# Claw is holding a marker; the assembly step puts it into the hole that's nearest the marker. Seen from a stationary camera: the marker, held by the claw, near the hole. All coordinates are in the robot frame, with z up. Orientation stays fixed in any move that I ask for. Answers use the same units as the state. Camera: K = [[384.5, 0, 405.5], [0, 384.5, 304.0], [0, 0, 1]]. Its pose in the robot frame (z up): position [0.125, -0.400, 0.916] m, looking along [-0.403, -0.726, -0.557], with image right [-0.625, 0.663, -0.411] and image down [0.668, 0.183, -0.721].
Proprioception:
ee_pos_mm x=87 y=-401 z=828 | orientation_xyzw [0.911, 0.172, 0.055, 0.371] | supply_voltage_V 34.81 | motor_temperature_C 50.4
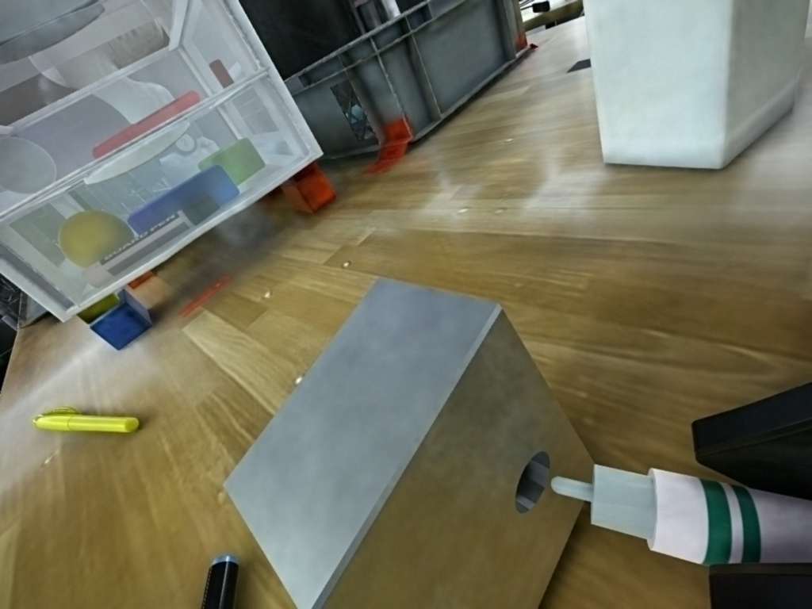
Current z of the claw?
828

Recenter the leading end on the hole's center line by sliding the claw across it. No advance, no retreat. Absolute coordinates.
x=89 y=-401 z=829

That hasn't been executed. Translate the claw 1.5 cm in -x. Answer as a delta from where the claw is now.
x=-15 y=0 z=0
